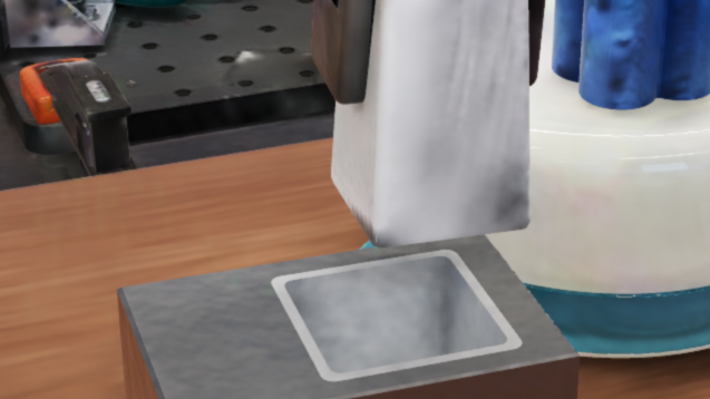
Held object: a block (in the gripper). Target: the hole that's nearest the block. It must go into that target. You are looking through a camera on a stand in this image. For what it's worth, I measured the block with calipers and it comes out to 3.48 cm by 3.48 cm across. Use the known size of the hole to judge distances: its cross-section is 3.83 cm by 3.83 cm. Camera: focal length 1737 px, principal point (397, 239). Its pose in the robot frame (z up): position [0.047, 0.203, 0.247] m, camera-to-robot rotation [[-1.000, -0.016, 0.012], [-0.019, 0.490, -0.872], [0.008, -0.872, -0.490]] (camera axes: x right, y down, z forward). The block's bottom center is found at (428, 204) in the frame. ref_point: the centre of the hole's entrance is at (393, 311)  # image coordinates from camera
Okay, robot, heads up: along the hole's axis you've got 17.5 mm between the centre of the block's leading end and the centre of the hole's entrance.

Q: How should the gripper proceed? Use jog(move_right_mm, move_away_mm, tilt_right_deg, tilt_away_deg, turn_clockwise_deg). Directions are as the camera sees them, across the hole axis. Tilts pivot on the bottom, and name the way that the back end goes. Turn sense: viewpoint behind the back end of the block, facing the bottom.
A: jog(-7.2, -15.2, 0, -2, -1)

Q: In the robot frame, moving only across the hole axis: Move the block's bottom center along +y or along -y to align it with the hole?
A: +y

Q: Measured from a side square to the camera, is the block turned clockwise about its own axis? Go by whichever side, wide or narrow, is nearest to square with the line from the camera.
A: No

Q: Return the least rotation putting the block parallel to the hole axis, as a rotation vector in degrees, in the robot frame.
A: [-2, 0, 0]

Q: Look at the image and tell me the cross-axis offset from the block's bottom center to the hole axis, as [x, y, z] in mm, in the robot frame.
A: [7.1, 15.3, 0.0]

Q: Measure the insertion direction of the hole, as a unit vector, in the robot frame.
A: [0.00, 0.00, -1.00]

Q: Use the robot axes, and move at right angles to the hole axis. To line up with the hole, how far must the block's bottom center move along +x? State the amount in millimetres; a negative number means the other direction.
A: +7

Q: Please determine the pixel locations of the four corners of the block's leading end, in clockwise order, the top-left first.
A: (329, 180), (477, 162), (532, 231), (373, 251)

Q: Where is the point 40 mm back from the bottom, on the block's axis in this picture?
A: (433, 29)

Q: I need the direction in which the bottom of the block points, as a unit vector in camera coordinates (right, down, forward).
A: [-0.02, 0.88, 0.47]

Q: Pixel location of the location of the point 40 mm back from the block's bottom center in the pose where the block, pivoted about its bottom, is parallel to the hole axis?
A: (431, 31)

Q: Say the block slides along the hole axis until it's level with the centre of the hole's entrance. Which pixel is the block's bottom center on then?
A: (426, 275)
